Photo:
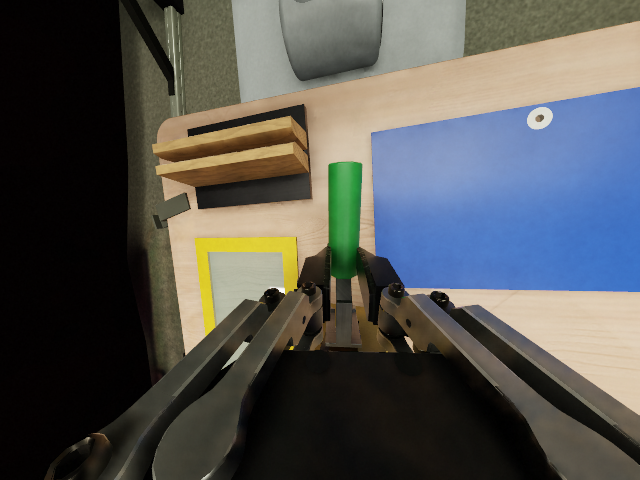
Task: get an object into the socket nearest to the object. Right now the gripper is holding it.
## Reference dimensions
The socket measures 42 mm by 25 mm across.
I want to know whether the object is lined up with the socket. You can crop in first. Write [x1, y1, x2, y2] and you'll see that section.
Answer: [170, 70, 450, 350]
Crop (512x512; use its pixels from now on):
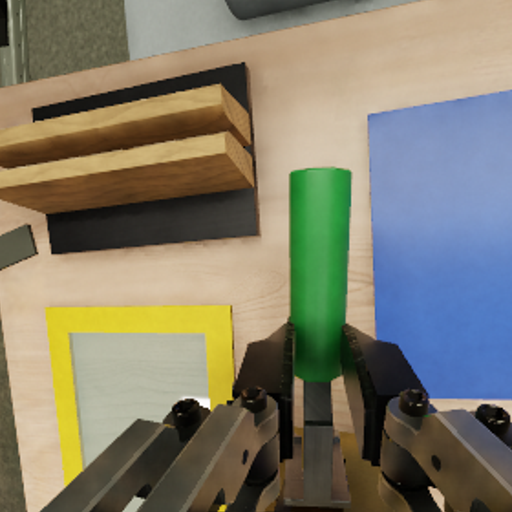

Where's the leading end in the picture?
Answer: (314, 467)

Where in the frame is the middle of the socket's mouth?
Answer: (314, 482)

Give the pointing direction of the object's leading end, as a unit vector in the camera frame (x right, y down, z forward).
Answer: [0.01, 0.97, 0.26]

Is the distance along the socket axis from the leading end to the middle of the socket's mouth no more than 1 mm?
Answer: no

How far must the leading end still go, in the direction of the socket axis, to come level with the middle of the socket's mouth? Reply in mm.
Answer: 6.5 mm

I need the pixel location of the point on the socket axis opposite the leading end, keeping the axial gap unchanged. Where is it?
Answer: (314, 467)

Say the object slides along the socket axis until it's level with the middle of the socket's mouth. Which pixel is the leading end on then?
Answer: (314, 481)

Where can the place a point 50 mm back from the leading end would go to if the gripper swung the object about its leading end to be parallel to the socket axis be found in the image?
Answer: (316, 349)

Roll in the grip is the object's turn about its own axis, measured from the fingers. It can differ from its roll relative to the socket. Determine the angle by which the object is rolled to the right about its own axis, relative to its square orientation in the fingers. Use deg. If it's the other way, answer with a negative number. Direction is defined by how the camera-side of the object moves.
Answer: 0

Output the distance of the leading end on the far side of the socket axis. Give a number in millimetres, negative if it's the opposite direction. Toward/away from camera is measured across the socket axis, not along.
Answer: 0.2

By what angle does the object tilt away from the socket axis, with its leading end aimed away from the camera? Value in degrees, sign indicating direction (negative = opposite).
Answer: 8

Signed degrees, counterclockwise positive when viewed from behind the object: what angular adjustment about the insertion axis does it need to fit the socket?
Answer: -9

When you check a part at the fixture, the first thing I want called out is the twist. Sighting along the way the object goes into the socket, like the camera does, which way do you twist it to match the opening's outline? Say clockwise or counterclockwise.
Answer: clockwise

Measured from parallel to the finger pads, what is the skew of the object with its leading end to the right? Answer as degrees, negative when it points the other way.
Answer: 0

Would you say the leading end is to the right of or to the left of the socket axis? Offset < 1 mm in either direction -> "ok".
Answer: ok

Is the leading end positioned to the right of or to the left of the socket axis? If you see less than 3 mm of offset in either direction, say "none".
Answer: none

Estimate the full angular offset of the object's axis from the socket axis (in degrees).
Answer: 8 deg
